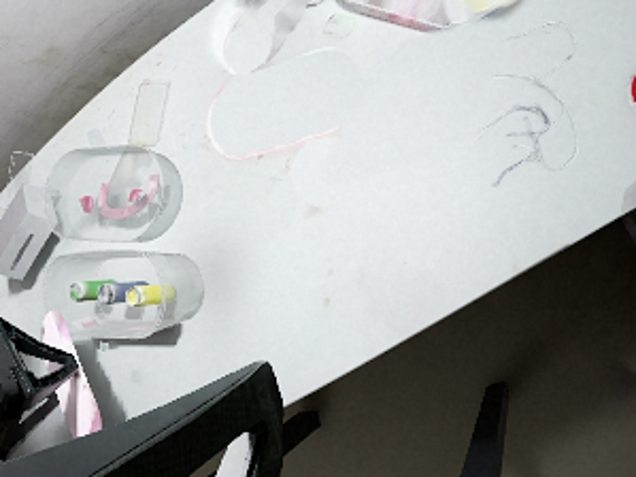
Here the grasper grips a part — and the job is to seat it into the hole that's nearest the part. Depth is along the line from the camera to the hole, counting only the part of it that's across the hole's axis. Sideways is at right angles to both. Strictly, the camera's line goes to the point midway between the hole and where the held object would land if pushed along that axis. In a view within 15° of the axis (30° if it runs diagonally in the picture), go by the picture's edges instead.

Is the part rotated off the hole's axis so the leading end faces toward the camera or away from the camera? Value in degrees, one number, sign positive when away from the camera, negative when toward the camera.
1
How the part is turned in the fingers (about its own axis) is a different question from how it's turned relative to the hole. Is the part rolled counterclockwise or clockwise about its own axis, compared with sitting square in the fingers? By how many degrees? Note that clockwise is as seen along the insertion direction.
clockwise, 2°
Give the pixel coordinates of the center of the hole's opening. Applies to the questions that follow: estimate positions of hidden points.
(21, 252)
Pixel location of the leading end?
(45, 316)
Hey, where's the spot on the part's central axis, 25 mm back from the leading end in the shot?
(53, 339)
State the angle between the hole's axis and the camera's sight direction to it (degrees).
47°
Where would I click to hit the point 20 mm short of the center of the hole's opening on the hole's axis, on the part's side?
(25, 267)
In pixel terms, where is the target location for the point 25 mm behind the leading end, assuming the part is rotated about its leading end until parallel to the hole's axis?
(53, 339)
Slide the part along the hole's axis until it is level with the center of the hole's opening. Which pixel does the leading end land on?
(25, 241)
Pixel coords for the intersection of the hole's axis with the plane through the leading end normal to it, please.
(41, 327)
